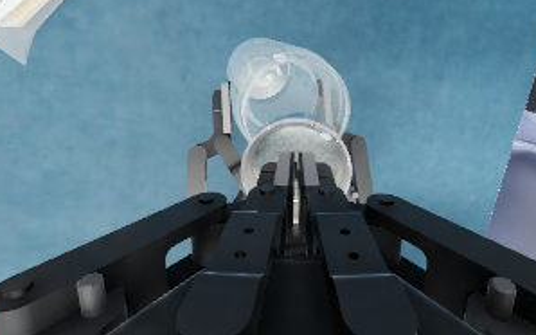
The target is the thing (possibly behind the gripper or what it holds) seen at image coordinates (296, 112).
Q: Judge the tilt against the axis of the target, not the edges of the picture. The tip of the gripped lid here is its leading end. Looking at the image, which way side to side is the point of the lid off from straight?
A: Right
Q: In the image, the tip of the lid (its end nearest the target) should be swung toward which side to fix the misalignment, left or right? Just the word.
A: left
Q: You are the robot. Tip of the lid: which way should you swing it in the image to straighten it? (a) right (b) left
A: b
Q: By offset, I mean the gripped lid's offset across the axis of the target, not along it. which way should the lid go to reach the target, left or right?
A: right
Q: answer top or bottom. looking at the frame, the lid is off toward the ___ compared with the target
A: bottom
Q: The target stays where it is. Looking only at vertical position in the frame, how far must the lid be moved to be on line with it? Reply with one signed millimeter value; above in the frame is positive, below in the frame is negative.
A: +19.5 mm
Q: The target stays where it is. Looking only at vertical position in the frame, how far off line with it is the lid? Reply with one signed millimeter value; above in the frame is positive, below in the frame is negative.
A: -19.5 mm
